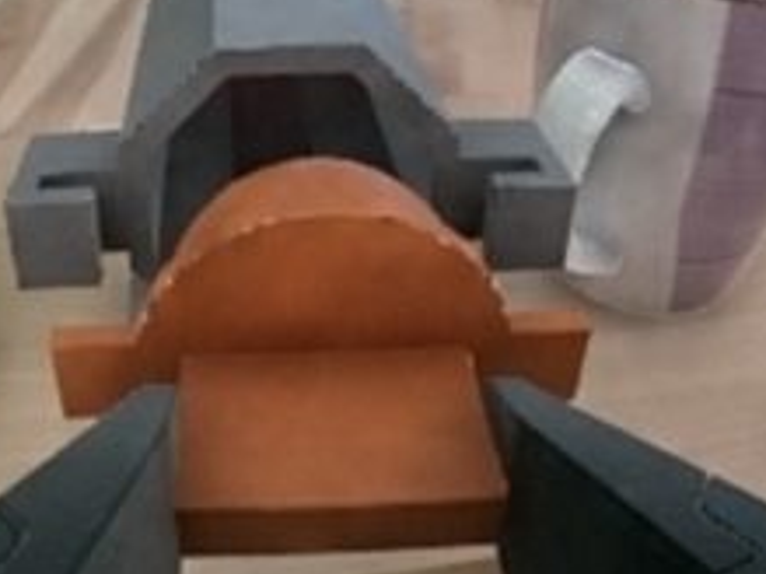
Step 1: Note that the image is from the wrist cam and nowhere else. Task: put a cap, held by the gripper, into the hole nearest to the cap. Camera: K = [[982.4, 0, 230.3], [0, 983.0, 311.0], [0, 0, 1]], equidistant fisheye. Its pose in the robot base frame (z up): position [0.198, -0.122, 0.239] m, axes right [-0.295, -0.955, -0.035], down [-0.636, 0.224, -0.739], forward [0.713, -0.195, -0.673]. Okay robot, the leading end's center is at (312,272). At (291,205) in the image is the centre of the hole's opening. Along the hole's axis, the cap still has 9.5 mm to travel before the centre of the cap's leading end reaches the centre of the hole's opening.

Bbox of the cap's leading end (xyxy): [180, 154, 443, 373]
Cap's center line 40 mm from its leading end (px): (337,488)
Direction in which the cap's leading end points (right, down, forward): [0.00, -0.60, 0.80]
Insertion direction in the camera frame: [-0.01, -0.56, 0.83]
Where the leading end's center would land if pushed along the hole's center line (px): (307,238)
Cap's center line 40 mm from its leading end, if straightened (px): (343,475)

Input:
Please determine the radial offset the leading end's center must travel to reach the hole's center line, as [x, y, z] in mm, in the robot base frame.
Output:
[1.4, 2.0, 5.4]

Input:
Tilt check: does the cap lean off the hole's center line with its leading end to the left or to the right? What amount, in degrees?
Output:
Right, 1.1°

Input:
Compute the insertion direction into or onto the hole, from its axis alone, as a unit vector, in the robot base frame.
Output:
[0.95, -0.27, -0.14]

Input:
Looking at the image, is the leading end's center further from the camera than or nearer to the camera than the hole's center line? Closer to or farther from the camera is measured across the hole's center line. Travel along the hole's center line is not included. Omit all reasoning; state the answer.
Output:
Further

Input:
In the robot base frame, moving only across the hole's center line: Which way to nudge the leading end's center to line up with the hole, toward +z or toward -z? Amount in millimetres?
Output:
+z, 5.4 mm

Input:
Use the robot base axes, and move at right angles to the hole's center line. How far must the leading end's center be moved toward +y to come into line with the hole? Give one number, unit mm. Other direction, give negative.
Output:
+2.0

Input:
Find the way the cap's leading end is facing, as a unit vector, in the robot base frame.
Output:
[0.95, -0.29, -0.09]

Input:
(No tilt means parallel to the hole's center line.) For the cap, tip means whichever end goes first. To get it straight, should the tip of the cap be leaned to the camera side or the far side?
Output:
Lean it 2.6° to the far side.

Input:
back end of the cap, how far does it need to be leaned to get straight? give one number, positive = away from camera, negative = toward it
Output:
-2.6°
